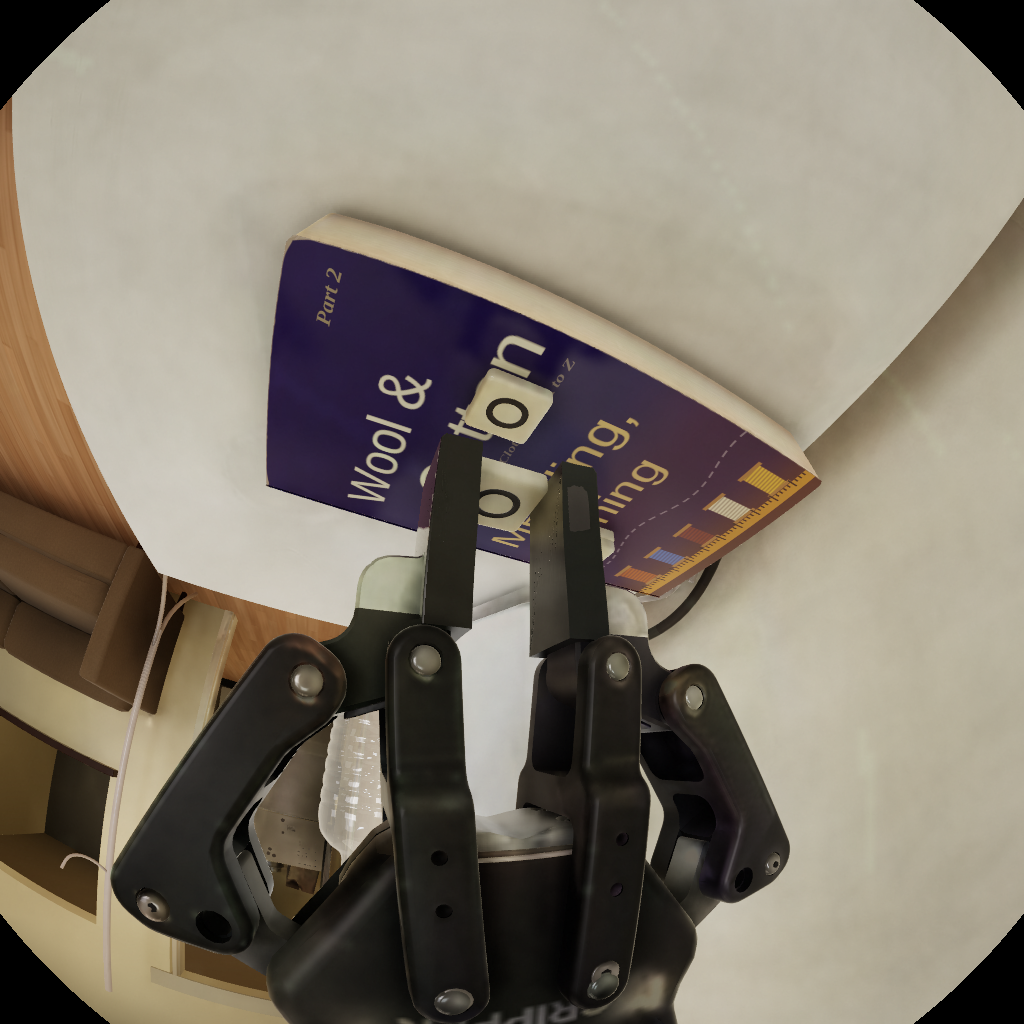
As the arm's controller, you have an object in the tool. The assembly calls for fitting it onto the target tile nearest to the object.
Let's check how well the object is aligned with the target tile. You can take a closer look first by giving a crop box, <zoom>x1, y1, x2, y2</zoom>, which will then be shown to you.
<zoom>390, 330, 600, 540</zoom>
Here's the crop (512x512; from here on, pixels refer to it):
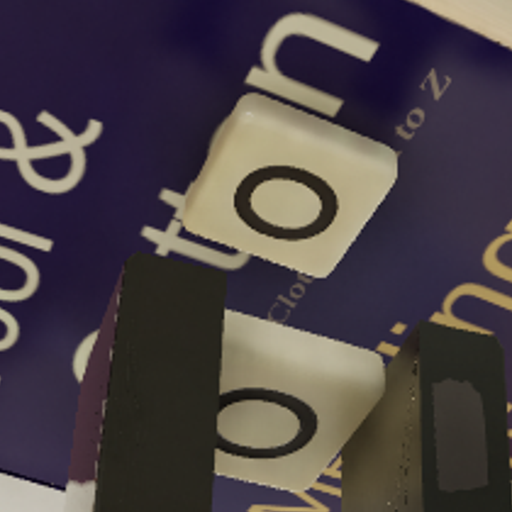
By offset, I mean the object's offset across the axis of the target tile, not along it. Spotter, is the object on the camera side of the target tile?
No
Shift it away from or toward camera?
Toward
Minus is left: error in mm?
-2 mm
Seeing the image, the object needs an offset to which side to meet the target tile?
The right
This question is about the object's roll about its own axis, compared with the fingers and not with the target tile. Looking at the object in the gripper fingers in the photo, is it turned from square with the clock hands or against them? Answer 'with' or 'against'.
with
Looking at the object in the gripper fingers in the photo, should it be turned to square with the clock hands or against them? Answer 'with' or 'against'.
against
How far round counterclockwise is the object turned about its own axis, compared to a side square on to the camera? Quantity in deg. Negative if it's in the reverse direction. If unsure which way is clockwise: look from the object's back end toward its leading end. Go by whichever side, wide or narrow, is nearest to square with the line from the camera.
-24
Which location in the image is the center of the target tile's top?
x=286, y=203
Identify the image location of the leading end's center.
x=257, y=390
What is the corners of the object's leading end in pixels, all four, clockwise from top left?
x=201, y=299, x=389, y=354, x=304, y=465, x=133, y=424
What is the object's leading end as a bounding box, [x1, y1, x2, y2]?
[133, 299, 389, 465]
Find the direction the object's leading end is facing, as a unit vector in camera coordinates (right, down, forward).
[-0.04, -0.79, 0.61]
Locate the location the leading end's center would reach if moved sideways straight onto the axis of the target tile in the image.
x=275, y=373
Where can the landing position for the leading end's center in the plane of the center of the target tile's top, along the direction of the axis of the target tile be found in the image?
x=270, y=220
